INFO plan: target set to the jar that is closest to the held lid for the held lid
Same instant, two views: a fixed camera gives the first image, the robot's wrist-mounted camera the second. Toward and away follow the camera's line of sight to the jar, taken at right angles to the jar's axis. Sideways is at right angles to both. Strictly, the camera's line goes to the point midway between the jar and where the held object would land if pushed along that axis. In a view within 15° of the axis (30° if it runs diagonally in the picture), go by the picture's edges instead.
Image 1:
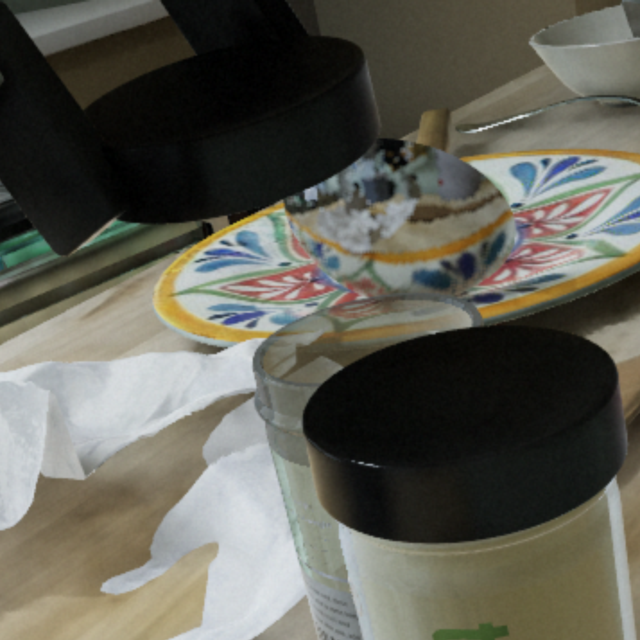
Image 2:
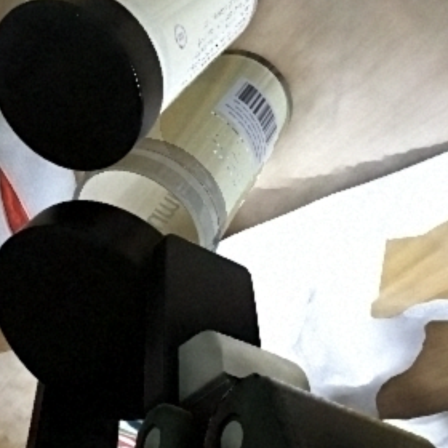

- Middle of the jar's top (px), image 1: [365, 335]
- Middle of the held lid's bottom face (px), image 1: [235, 158]
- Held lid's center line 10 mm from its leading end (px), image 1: [220, 103]
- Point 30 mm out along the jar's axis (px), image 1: [334, 190]
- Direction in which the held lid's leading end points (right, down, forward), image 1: [0.23, 0.82, 0.53]
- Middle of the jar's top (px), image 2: [134, 230]
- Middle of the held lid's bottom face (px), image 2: [107, 298]
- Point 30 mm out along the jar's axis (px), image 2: [85, 290]
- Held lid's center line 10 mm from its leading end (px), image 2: [85, 322]
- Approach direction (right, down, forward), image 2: [0.51, -0.53, 0.68]
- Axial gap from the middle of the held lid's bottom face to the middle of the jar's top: 42.4 mm
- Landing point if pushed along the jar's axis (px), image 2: [177, 204]
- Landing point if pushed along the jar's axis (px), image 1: [287, 376]
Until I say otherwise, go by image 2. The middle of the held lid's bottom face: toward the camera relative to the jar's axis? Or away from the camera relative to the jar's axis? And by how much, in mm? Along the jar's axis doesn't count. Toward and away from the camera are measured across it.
Toward, 19.8 mm
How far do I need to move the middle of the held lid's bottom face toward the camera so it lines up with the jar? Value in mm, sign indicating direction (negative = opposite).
-19.8
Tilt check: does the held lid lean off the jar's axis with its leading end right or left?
Right
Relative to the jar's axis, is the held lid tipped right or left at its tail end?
Left
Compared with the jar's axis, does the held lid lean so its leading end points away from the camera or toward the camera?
Away
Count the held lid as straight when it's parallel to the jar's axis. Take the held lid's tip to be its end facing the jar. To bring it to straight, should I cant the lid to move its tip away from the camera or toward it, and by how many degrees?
Tip toward the camera, 7°
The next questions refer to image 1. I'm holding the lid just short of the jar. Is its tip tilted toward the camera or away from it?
Away from the camera.
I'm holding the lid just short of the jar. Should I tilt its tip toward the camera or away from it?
Toward the camera.
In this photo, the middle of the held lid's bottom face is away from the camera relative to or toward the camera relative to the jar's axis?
Toward
